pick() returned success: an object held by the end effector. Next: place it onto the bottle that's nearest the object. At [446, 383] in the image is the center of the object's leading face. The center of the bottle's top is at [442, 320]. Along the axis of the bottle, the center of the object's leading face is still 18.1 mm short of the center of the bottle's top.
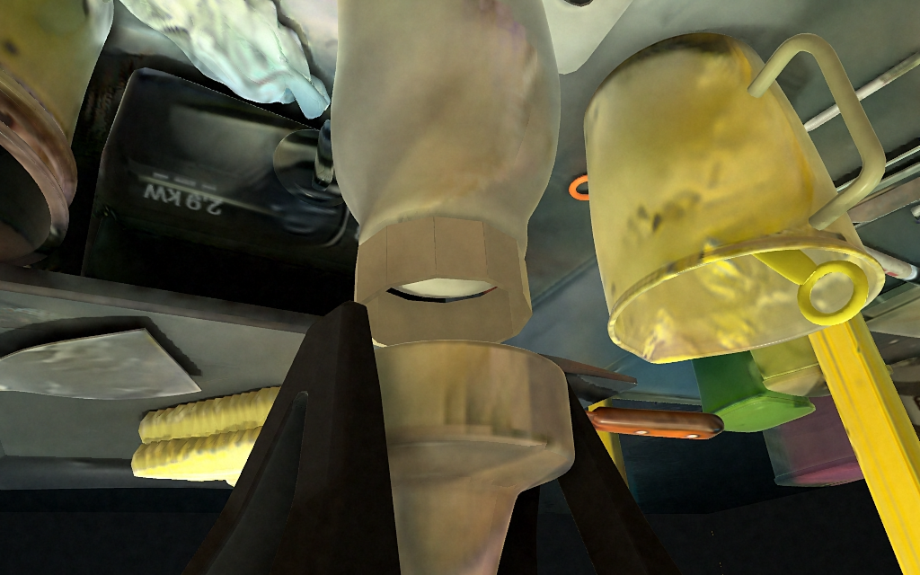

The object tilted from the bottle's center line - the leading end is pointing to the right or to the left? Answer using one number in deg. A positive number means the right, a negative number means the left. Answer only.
0
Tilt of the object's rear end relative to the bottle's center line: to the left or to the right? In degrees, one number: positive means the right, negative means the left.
0
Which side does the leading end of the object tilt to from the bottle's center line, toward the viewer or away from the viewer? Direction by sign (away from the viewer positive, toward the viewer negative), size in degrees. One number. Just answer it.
+1
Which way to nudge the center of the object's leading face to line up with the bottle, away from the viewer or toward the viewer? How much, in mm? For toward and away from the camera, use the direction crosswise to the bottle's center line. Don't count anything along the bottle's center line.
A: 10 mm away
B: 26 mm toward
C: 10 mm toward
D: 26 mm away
A
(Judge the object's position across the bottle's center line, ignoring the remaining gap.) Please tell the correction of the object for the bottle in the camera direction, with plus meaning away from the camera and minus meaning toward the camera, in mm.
+10 mm
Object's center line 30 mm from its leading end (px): [455, 559]
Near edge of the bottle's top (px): [440, 274]
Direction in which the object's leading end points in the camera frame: [-0.06, -0.86, 0.51]
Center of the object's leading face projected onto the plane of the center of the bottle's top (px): [442, 298]
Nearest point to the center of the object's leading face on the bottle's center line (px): [446, 400]
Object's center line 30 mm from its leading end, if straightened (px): [455, 559]
